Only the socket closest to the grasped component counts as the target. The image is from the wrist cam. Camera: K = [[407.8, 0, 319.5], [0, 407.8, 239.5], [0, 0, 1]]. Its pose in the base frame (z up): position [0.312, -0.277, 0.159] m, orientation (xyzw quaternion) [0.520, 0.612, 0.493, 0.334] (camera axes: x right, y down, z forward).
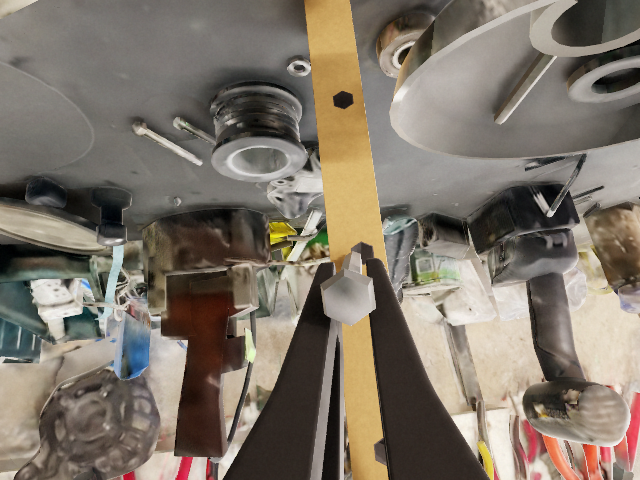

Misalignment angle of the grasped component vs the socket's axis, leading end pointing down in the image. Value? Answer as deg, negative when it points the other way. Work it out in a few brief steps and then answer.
Leading end at (353, 259)
50 mm back along its center line: (349, 288)
If it were straight, that would be at (348, 197)
The difference has a component of 86.3 px down in the image
At about 5.02 px/mm, that's 86.3 / 5.02 = 17.2 mm
Its rear end leans asin(17.2 / 50) = 20° that way, so its leading end points up in the image
Answer: -20
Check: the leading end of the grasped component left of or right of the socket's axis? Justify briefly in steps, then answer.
Leading end at (353, 259), socket at (362, 253)
Gap along the axis ≈ 1.7 mm
Pushed straight in, it lands at (353, 260)
Its miss has a component of 9.1 px left
Scale that way ≈ 3.18 px/mm
Offset = 9.1 / 3.18 = 2.9 mm
Answer: left
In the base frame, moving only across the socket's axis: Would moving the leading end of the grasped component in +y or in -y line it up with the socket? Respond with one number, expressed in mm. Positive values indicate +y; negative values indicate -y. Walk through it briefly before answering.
Move right ≈ 2.8 mm, along [-0.33, 0.94, 0.10]
Move down in the image ≈ -2.2 mm, along [0.03, -0.10, 0.99]
y: 2.8 × 0.94 + -2.2 × -0.1 = 2.9 mm
Answer: 2.9
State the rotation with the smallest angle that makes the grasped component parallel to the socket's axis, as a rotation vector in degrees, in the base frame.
[7, -19, -2]
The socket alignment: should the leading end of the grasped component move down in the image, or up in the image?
up
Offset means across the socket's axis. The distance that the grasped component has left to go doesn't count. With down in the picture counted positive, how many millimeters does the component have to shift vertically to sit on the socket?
-2.2 mm
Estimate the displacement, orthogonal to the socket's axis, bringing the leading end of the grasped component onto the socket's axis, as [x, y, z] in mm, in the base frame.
[-1.0, 2.9, -1.9]
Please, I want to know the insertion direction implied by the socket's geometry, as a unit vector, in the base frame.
[0.94, 0.33, 0.00]
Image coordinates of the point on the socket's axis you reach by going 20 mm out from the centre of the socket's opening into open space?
(362, 234)
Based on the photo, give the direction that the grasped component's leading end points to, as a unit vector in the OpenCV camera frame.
[0.10, -0.07, 0.99]
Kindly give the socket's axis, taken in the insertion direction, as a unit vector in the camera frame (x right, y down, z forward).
[0.10, 0.28, 0.95]
